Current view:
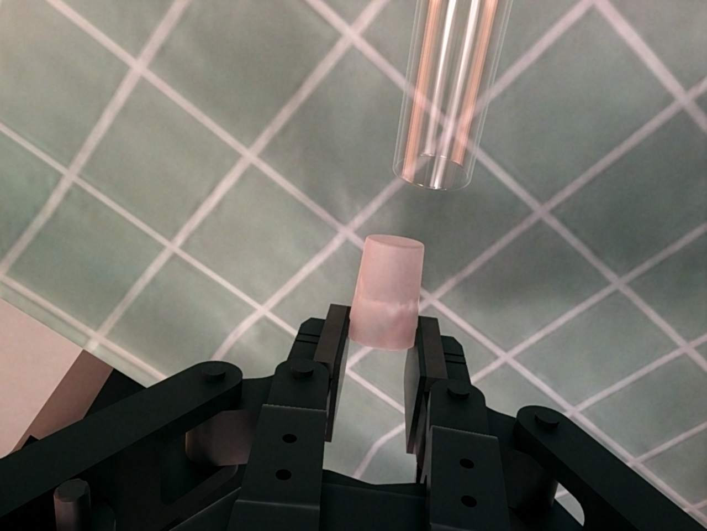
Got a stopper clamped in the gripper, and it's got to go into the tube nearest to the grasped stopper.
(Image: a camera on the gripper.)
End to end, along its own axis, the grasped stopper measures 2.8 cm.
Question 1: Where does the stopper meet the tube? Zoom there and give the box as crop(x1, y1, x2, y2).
crop(280, 70, 600, 390)
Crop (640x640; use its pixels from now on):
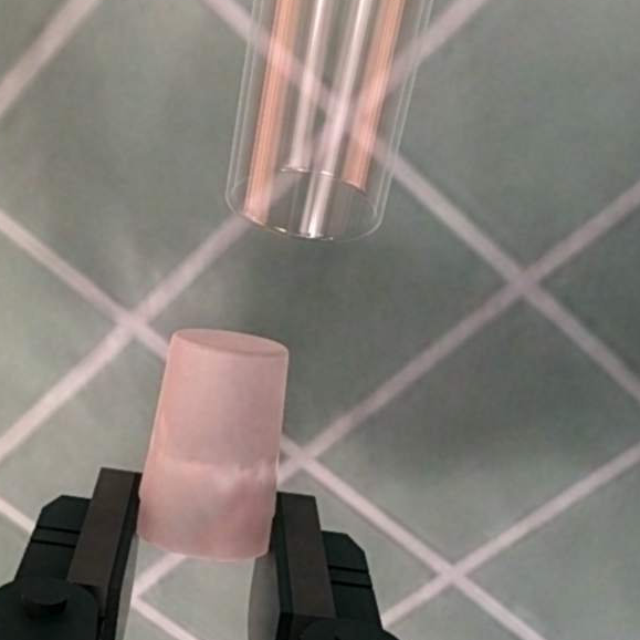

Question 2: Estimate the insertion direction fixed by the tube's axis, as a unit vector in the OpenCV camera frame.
[0.09, -0.81, -0.58]

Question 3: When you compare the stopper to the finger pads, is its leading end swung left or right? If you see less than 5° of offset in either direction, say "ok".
ok

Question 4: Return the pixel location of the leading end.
[231, 339]

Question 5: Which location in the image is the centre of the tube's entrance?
[303, 205]

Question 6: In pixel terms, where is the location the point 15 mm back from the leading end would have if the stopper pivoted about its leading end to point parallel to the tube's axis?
[216, 428]

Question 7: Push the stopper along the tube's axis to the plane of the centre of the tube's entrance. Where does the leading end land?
[252, 206]

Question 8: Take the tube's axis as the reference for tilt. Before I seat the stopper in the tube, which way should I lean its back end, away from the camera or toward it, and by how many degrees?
Away from the camera, by 23 degrees.

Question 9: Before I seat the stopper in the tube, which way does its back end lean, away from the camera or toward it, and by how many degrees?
Toward the camera, by 23 degrees.

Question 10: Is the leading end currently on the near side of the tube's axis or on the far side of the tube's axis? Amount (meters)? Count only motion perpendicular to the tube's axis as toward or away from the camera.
0.0025 m to the near side

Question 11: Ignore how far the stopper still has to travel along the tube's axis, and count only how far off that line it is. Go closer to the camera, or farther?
Farther.

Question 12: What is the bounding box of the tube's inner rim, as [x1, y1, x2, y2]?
[232, 174, 375, 240]

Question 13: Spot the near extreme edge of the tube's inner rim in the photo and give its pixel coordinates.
[298, 238]

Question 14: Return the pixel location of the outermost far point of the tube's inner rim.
[307, 175]

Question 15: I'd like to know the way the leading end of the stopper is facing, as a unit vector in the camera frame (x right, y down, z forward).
[0.13, -0.97, -0.21]
